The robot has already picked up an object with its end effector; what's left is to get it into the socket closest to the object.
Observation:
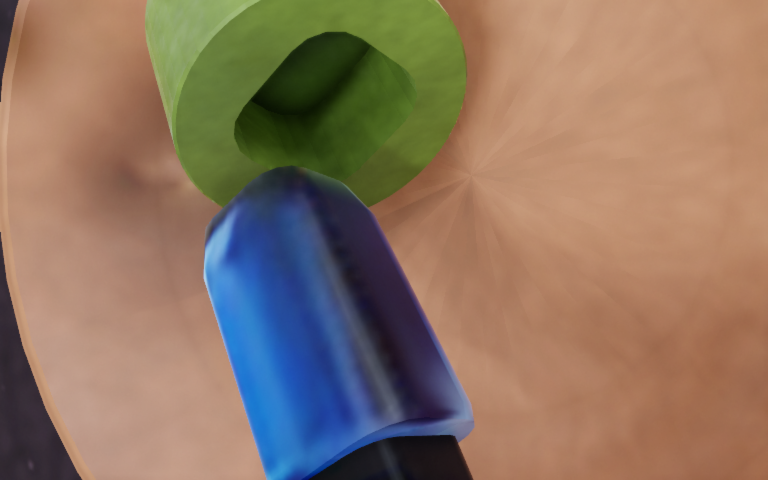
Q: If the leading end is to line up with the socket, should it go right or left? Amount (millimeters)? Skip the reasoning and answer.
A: right, 13.6 mm
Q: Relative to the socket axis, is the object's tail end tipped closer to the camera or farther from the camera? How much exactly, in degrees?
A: farther, 11°
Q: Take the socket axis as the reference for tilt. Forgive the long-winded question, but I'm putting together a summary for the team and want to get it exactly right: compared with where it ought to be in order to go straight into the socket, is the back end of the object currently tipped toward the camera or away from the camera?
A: Away
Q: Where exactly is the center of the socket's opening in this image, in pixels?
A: [327, 115]
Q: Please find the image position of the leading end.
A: [274, 206]
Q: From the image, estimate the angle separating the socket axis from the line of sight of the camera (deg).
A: 41°
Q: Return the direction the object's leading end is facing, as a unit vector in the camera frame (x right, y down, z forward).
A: [-0.38, -0.79, 0.49]
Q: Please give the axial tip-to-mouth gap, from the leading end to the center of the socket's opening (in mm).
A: 15.5 mm
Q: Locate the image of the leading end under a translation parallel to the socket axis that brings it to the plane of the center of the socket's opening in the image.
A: [251, 143]
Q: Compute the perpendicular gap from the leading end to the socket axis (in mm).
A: 13.6 mm
